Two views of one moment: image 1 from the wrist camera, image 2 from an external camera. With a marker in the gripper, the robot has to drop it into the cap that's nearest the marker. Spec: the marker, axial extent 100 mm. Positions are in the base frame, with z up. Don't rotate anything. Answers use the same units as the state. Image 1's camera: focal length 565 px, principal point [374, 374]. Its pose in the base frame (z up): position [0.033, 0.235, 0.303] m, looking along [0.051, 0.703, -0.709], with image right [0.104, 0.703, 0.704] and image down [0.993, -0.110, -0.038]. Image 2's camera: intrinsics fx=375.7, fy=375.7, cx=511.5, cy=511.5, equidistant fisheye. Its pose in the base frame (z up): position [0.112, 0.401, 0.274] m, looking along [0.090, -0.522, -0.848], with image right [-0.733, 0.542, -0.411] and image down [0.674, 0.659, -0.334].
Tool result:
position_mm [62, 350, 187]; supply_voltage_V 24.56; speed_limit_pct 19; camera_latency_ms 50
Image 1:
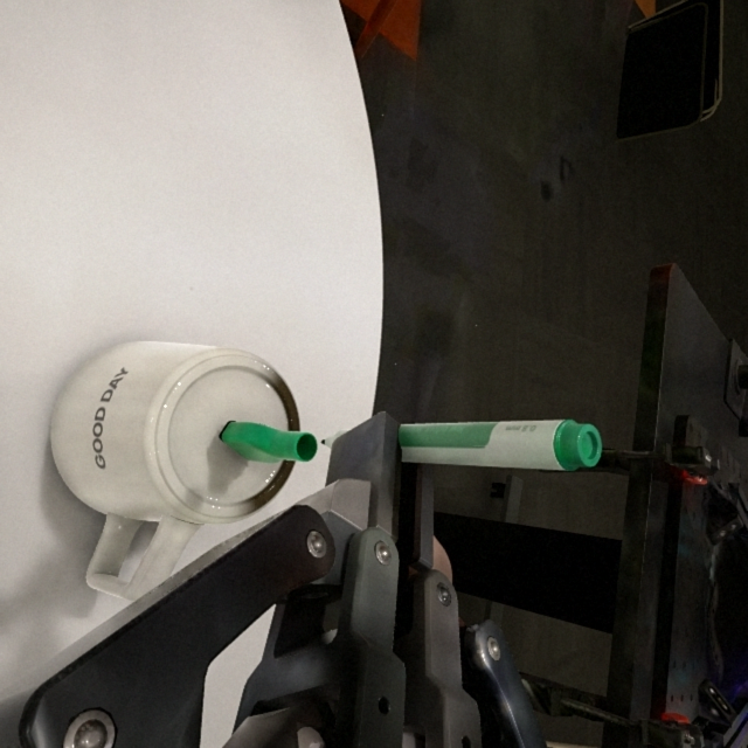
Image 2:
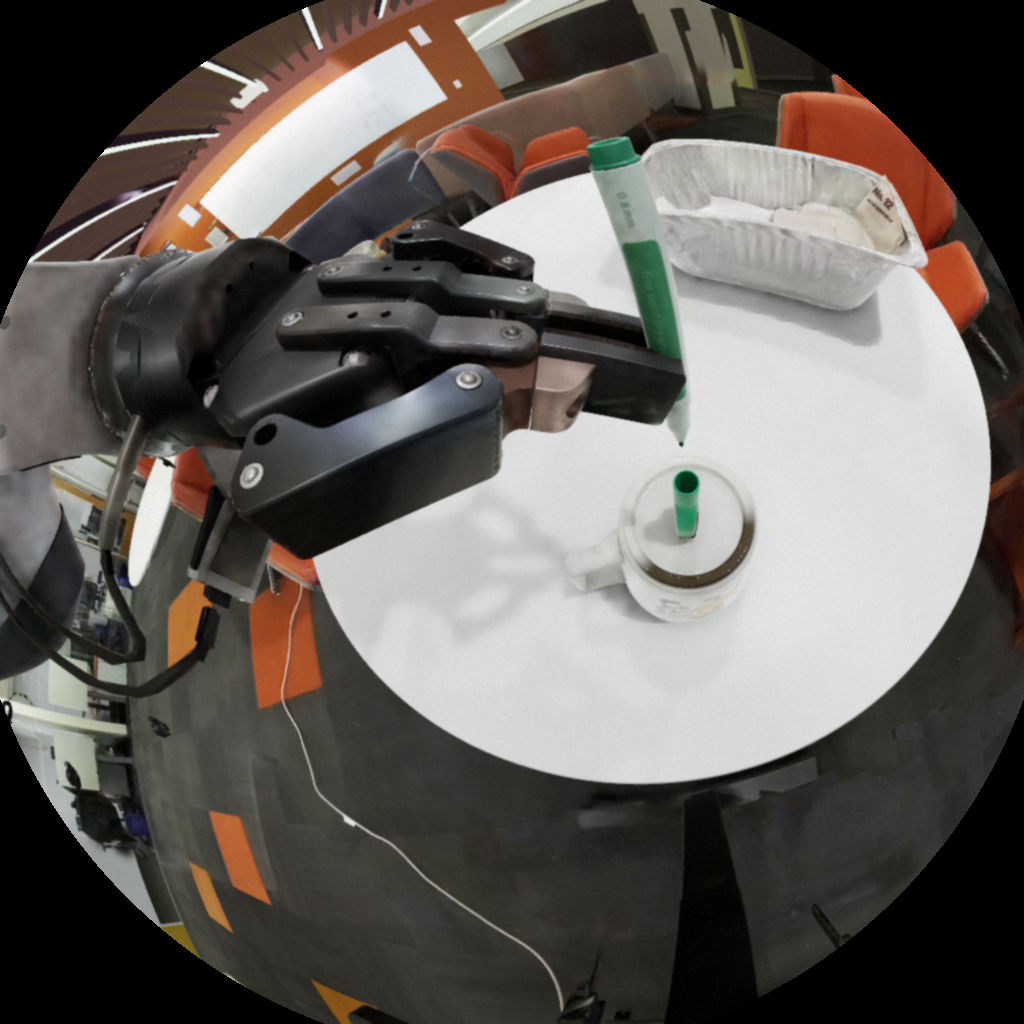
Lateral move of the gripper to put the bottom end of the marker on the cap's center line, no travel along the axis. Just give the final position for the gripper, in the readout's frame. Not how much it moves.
[66, 356, 187]
